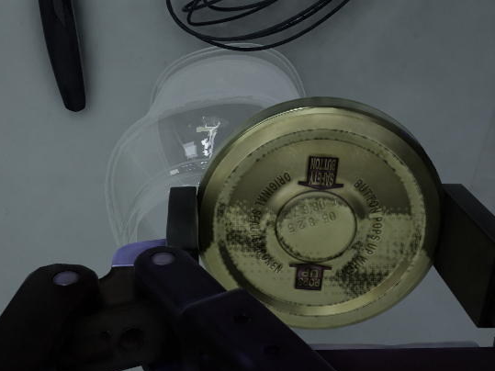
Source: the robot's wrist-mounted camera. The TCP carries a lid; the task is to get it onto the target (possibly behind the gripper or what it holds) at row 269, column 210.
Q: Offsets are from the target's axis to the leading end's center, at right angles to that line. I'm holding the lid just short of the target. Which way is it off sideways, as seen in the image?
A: Right.
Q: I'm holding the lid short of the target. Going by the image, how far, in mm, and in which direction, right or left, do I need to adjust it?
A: 30.7 mm, left
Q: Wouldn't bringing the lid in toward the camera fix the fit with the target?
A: No
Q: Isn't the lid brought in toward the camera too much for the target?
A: Yes
